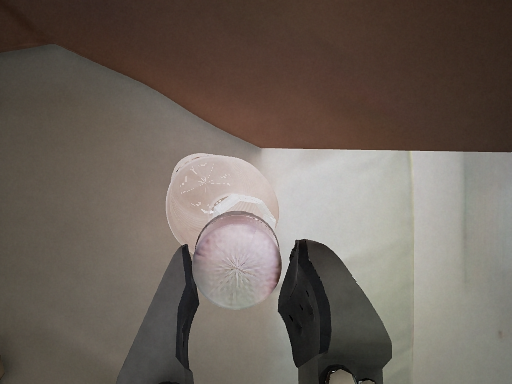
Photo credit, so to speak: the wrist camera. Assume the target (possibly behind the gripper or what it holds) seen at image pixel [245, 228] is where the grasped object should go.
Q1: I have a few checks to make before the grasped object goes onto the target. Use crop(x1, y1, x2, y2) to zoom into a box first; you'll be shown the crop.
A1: crop(160, 160, 330, 330)
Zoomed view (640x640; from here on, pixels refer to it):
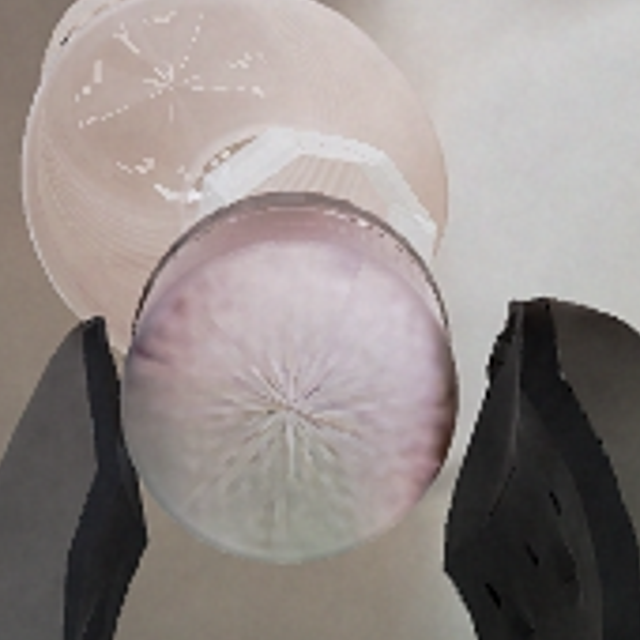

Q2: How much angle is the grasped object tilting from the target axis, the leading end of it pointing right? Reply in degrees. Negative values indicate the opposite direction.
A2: 9

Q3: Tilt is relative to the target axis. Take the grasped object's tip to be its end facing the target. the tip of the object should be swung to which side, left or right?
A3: left

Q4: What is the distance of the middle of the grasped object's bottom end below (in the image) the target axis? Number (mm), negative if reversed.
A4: 7.2

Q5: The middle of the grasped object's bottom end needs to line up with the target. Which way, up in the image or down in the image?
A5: up

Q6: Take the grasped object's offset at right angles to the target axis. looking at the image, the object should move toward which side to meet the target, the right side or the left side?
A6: the right side

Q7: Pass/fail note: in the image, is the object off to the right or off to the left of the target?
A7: Off to the left
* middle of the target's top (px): (323, 256)
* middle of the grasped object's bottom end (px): (291, 346)
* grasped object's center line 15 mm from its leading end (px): (295, 389)
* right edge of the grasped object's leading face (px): (448, 344)
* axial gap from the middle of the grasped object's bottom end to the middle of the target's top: 11.4 mm
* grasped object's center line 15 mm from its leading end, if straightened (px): (321, 385)
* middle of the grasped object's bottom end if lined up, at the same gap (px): (346, 276)
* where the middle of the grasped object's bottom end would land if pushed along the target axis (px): (272, 322)
